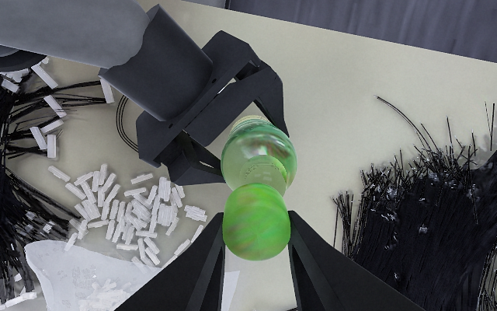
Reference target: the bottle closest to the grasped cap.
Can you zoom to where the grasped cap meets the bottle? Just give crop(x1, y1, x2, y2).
crop(180, 140, 320, 280)
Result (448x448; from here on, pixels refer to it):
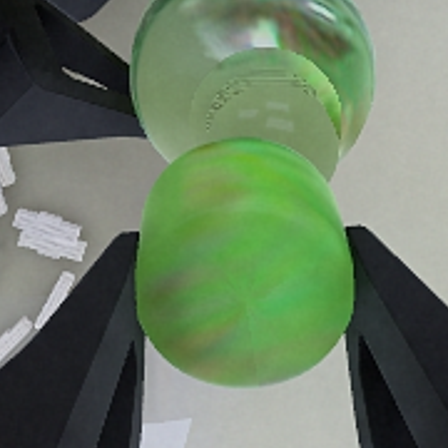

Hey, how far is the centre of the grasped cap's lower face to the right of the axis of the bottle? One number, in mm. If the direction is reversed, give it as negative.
-7

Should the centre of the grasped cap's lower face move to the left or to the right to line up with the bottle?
Right

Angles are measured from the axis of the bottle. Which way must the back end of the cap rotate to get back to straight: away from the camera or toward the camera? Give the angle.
Toward the camera, 6°

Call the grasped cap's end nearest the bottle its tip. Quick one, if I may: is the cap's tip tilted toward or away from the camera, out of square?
Toward

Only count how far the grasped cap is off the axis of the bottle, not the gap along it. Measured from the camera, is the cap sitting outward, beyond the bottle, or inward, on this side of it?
Outward

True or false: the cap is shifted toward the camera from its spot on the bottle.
False
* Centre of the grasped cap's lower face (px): (240, 224)
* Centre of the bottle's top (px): (272, 151)
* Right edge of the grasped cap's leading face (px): (338, 211)
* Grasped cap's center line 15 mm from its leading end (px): (243, 281)
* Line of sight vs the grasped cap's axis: 30°
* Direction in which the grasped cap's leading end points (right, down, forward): [-0.01, -0.31, 0.95]
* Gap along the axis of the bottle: 24 mm
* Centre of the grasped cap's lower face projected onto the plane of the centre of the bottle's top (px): (235, 170)
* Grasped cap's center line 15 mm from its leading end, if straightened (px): (244, 270)
